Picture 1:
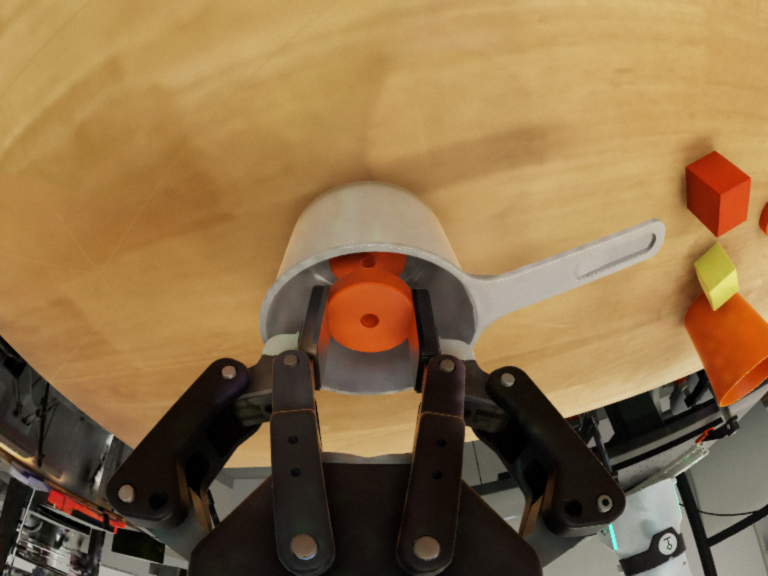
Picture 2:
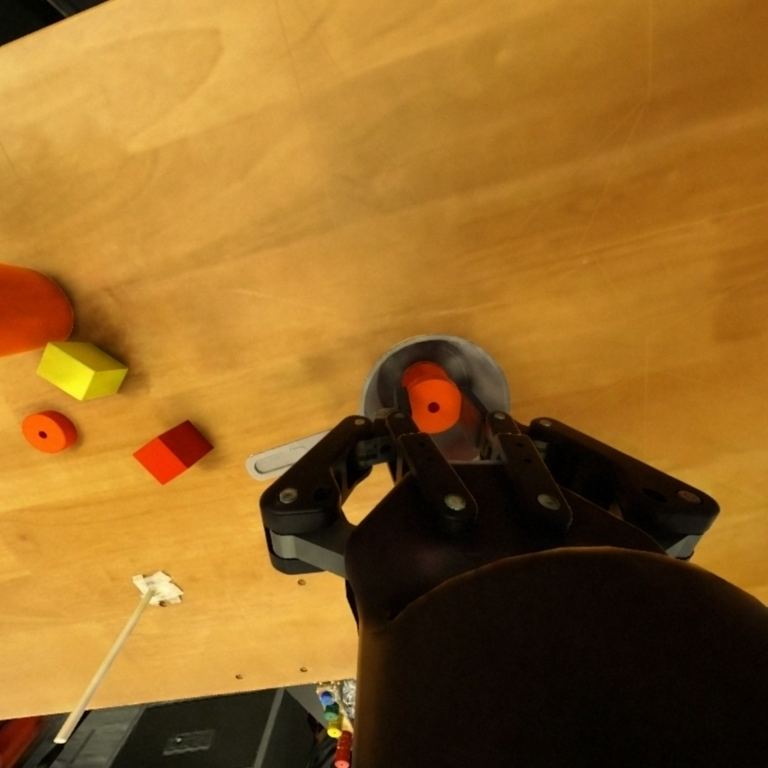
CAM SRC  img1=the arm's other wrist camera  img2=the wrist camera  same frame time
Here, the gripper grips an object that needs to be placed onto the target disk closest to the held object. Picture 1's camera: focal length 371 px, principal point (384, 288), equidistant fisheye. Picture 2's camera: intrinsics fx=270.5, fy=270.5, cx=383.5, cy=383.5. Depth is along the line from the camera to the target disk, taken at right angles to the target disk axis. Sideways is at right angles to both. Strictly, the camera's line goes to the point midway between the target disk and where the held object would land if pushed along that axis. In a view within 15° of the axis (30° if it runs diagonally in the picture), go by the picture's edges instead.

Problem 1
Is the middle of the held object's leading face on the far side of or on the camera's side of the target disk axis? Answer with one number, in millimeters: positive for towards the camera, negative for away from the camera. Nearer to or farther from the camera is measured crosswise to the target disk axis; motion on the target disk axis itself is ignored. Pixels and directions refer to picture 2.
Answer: 0

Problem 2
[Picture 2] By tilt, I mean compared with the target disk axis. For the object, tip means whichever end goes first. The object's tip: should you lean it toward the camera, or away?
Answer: away

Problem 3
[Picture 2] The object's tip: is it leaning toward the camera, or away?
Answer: toward

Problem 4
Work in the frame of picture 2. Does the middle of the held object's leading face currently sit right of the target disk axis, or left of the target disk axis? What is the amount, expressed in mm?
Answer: 0 mm

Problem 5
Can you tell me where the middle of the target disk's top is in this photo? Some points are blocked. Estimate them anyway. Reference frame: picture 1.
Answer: (367, 261)

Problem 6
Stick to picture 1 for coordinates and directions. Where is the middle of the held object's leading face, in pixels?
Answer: (370, 305)

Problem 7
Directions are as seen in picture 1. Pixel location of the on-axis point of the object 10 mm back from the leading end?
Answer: (369, 321)

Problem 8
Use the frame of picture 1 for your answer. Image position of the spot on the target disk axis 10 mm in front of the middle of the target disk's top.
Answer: (368, 275)

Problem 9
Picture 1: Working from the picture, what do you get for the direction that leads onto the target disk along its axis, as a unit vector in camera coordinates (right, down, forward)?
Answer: [-0.06, -0.67, 0.74]

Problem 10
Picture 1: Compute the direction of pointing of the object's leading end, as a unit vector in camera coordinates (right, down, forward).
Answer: [-0.01, -0.59, 0.81]

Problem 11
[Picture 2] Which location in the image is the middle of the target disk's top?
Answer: (425, 387)

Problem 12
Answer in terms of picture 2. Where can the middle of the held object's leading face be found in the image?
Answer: (430, 400)

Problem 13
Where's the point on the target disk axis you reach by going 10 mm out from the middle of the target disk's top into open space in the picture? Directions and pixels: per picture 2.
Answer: (427, 391)

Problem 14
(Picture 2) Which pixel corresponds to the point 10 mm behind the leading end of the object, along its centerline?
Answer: (433, 407)

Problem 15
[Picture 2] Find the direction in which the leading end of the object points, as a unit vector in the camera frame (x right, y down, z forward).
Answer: [-0.02, -0.37, 0.93]

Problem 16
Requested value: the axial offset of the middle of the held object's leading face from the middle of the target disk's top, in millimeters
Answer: 29 mm

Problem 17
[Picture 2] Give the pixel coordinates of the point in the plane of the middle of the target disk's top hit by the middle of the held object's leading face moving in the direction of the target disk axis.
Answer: (425, 387)

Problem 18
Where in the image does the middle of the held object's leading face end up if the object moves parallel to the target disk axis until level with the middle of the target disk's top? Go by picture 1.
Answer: (368, 261)
